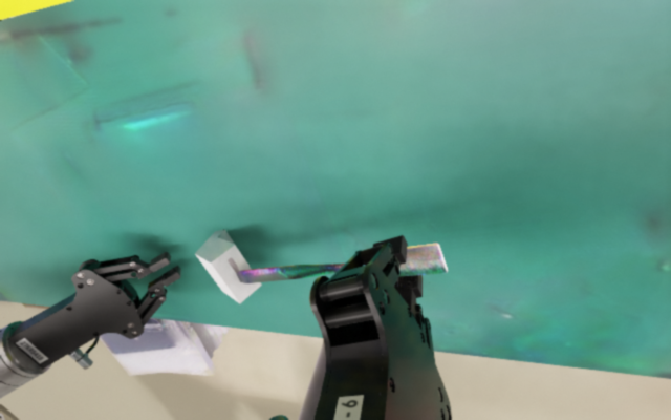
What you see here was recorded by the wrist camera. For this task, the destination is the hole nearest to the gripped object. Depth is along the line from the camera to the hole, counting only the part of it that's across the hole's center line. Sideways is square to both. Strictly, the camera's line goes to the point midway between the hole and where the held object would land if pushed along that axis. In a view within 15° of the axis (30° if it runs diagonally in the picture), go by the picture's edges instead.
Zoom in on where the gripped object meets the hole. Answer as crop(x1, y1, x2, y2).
crop(180, 220, 290, 330)
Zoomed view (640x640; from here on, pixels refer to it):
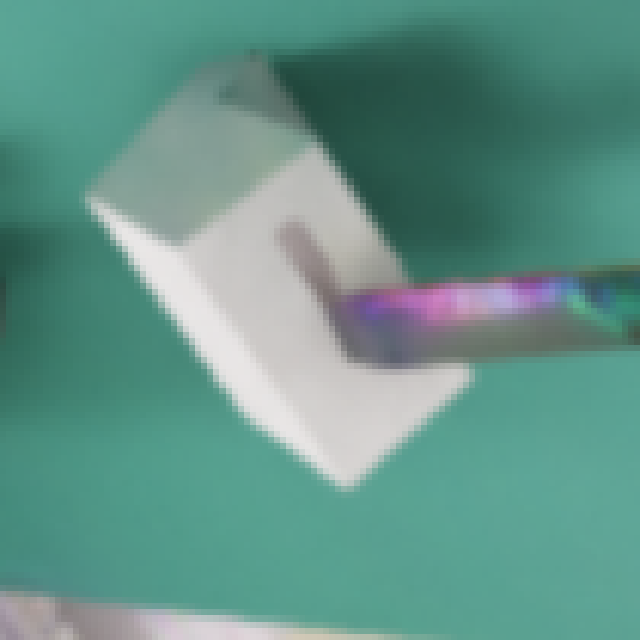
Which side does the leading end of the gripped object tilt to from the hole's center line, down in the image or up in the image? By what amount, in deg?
down, 20°
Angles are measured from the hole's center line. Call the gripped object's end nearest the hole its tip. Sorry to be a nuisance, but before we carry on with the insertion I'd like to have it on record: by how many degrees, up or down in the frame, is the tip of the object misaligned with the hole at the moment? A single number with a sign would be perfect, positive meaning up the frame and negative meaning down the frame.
-20°
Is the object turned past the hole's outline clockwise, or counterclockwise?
clockwise
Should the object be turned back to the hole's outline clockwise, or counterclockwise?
counterclockwise
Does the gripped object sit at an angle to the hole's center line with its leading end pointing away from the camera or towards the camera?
towards
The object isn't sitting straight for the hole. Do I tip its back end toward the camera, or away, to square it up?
Toward
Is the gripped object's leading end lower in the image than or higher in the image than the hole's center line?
lower
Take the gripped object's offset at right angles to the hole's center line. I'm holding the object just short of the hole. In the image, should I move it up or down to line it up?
up
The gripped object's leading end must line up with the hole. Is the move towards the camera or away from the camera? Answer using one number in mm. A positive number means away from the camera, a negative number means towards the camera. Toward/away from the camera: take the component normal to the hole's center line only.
-7.8
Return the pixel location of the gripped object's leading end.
(340, 333)
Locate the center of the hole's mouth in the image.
(310, 262)
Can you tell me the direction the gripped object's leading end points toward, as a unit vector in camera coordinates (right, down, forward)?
[-0.78, 0.18, 0.60]
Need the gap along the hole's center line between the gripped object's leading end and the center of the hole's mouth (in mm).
5.1 mm
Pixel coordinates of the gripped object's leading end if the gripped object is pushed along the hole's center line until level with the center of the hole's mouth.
(326, 325)
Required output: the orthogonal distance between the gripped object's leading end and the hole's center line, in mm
10.4 mm
